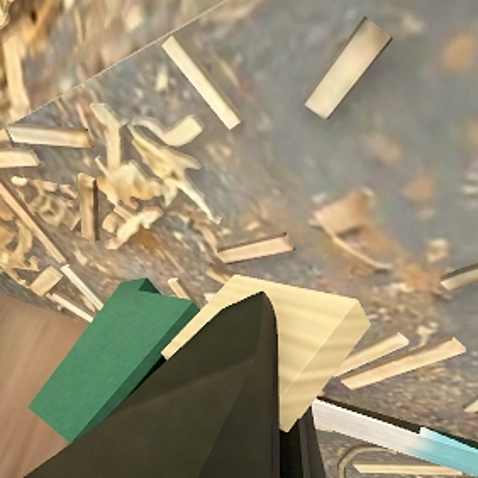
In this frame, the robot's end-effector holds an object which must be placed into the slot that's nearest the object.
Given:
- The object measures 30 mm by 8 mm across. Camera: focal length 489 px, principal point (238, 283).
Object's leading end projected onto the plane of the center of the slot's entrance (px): (162, 311)
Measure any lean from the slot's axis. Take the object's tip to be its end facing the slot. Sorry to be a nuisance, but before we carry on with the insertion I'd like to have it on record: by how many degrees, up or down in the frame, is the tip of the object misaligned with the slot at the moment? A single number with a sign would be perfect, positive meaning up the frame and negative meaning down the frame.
+4°
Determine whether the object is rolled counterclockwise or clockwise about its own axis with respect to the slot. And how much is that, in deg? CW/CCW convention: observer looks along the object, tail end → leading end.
0°
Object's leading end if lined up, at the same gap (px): (207, 389)
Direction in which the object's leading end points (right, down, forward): [-0.59, -0.13, 0.79]
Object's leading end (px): (206, 321)
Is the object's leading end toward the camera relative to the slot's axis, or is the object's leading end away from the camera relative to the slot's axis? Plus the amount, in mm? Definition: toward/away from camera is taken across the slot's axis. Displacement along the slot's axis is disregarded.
Toward, 7.4 mm
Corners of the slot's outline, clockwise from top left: (186, 326), (201, 344), (139, 420), (121, 403)
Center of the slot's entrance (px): (163, 372)
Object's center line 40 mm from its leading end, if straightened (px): (319, 346)
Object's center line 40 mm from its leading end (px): (310, 359)
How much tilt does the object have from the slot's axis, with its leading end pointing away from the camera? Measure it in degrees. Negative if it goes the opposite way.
2
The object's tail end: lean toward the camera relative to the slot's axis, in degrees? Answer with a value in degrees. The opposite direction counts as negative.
2
